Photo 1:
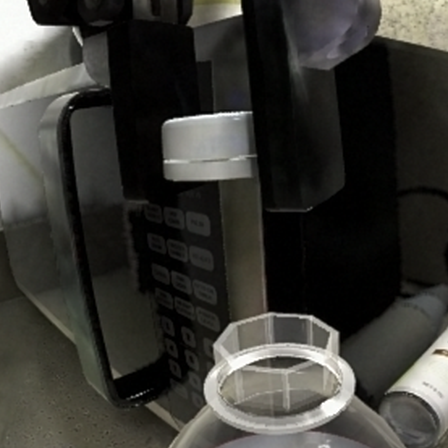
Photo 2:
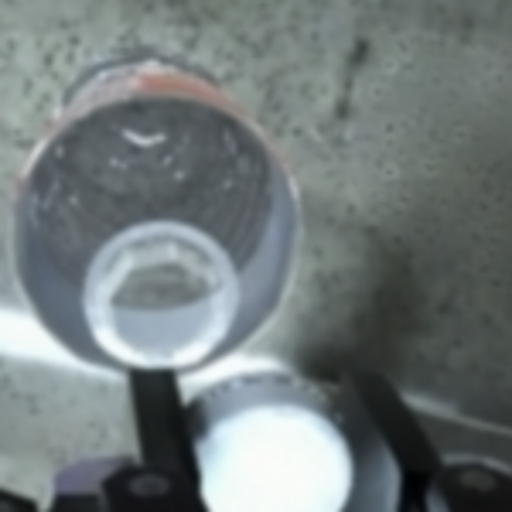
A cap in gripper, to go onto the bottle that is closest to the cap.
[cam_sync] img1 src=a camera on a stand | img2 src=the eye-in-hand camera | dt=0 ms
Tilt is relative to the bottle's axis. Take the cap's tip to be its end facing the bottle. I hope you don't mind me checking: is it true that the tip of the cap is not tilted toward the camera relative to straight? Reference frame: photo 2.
No
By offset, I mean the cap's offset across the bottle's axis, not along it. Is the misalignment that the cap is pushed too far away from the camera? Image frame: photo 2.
Yes
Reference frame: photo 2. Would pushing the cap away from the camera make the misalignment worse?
Yes
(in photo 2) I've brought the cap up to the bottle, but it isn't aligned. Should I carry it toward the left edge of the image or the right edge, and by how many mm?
The left edge, 11.0 mm
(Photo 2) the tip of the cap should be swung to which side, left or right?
right
